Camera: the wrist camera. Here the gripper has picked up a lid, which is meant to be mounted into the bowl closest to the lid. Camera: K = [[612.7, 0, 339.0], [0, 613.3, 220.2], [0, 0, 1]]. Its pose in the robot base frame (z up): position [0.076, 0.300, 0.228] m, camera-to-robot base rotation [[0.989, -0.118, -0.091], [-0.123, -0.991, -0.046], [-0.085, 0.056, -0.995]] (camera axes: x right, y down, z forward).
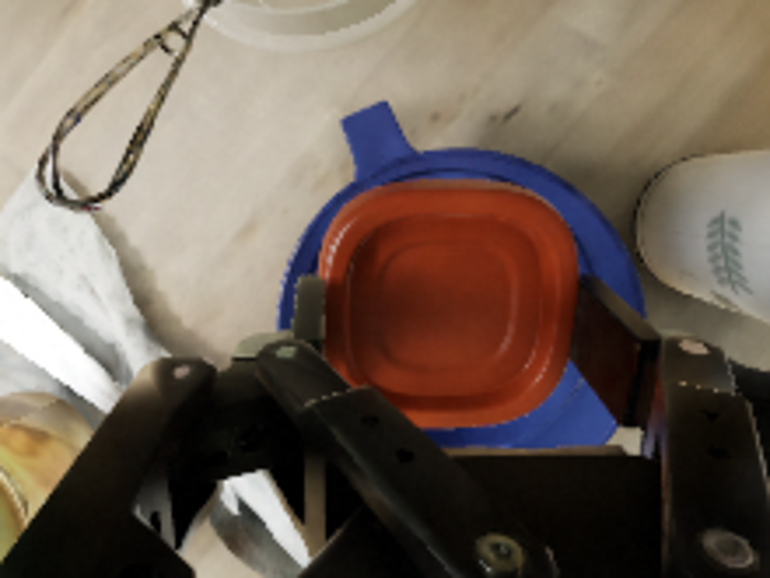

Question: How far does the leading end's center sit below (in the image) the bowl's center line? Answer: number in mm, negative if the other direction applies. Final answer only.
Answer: -11
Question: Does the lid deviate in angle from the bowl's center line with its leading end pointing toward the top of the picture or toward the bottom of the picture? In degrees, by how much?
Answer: up, 12°
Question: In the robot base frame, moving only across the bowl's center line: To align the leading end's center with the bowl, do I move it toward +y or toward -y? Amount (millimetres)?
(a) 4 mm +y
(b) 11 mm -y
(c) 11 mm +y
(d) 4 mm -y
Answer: b
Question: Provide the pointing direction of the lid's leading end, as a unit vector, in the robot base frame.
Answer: [-0.08, 0.22, -0.97]
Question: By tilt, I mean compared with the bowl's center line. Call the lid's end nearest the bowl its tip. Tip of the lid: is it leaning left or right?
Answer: Left.
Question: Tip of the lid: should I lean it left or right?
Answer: Right.
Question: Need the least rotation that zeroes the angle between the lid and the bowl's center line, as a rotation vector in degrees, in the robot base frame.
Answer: [-12, -5, 0]
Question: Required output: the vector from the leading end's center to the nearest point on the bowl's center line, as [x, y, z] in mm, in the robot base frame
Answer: [3.5, -11.3, 0.0]
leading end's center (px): [443, 302]
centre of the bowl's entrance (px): [456, 332]
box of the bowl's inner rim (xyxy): [282, 157, 637, 502]
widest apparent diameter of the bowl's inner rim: 357 px
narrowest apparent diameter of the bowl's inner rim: 344 px
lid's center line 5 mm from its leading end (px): [446, 310]
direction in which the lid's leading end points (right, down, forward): [-0.02, -0.26, 0.97]
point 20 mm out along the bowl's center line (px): [465, 351]
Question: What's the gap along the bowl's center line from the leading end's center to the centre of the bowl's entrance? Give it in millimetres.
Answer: Unclear when looking along the axis: about 5 to 24 mm. A side view would help.
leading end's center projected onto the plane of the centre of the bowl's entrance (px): [439, 295]
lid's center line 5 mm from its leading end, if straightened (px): [444, 306]
